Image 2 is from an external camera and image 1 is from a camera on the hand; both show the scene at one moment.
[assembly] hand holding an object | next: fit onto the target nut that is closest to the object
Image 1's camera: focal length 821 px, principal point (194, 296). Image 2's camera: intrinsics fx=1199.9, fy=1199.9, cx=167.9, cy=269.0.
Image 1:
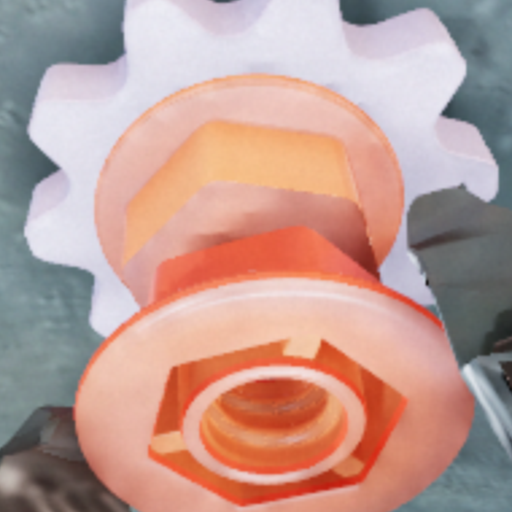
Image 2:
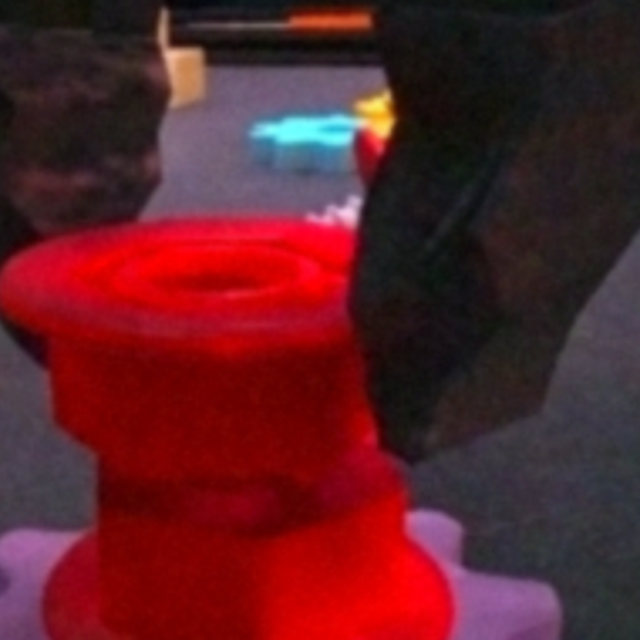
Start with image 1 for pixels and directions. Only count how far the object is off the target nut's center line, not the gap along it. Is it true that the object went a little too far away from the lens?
Yes
